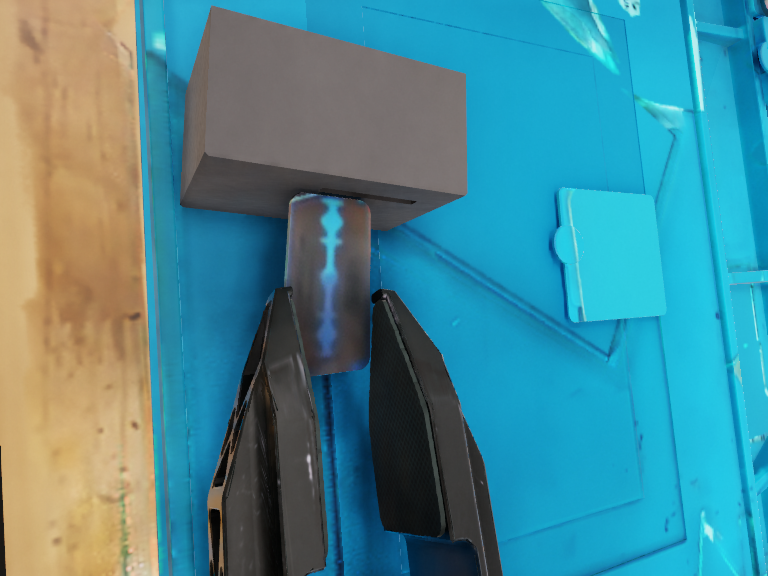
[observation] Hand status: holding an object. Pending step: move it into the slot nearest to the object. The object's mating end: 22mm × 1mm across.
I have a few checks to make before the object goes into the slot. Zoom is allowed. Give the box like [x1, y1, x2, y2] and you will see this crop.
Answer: [200, 110, 530, 440]
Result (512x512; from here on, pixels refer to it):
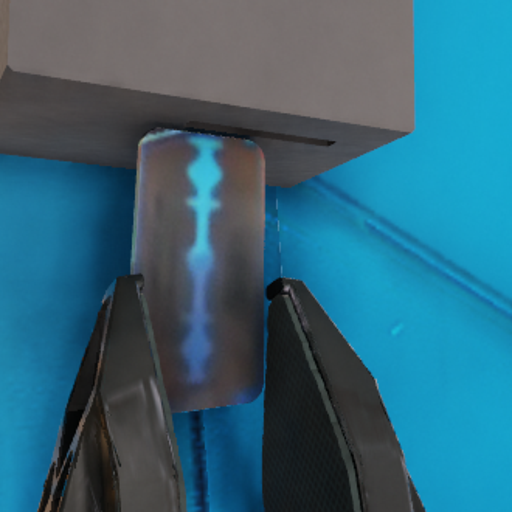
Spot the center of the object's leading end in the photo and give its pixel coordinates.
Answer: (205, 133)
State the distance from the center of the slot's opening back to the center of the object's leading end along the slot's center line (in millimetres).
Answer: 1.0
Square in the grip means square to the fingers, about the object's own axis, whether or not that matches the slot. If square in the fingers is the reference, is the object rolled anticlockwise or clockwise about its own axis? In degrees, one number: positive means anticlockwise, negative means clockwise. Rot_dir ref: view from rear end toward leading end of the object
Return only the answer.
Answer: -7
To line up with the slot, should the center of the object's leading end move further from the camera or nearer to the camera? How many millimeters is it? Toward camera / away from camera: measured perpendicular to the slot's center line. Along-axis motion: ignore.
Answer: 3.0 mm further
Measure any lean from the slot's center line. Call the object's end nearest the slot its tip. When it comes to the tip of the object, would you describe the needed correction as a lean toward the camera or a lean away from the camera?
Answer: Away
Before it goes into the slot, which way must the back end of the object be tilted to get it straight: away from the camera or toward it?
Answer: The back end must be tilted 7° toward the camera.
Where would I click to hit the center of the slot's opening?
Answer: (262, 134)
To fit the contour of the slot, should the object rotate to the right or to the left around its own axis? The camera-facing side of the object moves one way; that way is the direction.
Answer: Left
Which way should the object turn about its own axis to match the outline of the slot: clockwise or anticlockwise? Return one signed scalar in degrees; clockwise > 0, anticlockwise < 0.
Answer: -8
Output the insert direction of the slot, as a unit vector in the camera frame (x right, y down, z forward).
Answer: [0.01, -0.99, 0.12]
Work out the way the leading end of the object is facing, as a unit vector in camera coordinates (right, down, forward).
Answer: [0.04, -1.00, 0.01]
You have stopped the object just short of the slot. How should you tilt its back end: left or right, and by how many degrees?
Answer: Right, 2°
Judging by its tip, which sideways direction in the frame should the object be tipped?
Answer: Left
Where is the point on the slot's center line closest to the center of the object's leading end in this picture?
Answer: (262, 140)
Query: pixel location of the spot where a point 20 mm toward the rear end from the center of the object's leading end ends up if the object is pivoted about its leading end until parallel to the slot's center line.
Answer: (203, 269)
